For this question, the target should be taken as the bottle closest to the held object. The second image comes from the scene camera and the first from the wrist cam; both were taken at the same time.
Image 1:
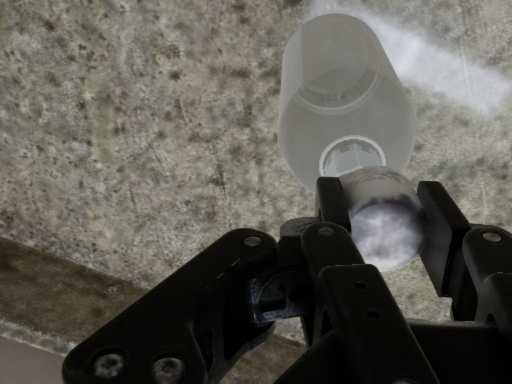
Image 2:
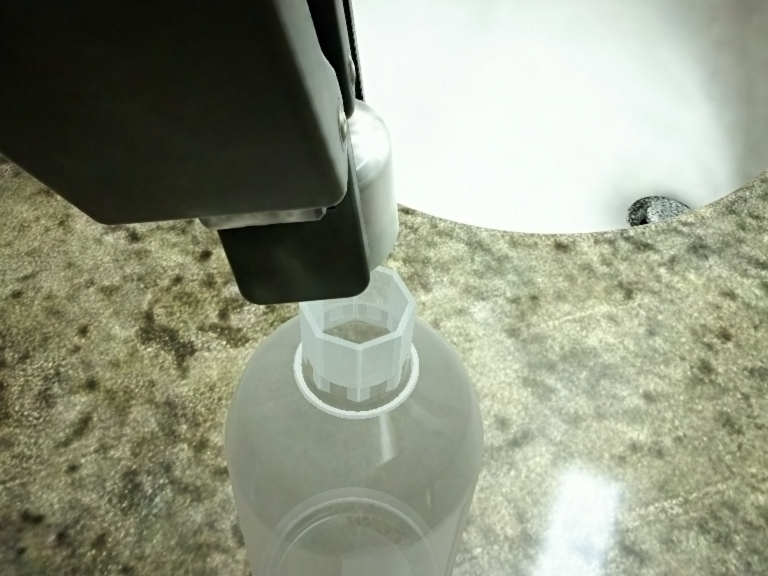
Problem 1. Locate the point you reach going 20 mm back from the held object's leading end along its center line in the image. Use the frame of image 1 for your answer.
(382, 233)

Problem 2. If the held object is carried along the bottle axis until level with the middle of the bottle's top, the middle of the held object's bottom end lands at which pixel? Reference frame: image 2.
(324, 291)

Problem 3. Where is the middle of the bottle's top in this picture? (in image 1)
(357, 192)

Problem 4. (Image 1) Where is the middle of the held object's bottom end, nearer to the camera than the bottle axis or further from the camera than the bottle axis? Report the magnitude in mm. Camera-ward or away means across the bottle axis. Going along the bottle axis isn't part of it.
Nearer, 5.6 mm

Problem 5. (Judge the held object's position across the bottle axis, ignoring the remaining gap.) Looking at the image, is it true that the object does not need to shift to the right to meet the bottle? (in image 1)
Yes

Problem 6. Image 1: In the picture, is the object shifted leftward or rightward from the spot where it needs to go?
It's shifted rightward.

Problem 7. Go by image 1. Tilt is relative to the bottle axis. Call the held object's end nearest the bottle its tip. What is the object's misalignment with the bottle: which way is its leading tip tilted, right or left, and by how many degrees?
Left, 2.3 degrees

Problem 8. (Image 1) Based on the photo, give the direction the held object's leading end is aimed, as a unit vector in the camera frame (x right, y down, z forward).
[0.06, -0.43, 0.90]

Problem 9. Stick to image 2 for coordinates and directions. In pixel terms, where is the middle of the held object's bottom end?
(321, 230)

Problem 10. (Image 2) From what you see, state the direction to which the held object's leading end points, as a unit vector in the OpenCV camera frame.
[0.08, 0.64, 0.76]

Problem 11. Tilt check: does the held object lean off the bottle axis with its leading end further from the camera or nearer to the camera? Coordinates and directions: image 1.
Further

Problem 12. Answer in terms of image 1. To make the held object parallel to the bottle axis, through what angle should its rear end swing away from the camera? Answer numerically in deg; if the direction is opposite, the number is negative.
5.4

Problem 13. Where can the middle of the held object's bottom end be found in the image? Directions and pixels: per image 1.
(373, 203)

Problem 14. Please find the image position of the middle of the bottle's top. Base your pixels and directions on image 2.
(357, 302)

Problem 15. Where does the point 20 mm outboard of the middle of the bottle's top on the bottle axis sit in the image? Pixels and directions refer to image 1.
(363, 222)

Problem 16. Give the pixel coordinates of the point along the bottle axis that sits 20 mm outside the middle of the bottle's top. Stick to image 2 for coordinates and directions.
(357, 233)

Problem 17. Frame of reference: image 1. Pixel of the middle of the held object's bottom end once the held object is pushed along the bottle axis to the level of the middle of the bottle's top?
(367, 177)

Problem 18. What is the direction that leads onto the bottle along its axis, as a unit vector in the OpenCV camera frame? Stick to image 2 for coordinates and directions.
[-0.02, 0.63, 0.77]

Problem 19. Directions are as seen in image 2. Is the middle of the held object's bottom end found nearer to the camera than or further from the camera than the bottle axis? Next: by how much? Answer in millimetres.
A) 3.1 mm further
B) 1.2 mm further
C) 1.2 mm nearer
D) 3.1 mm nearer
A

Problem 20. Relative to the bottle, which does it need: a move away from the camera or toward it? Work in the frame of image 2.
toward

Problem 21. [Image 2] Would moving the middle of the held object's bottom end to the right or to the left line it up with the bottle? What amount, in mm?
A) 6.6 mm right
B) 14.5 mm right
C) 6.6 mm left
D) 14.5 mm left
A
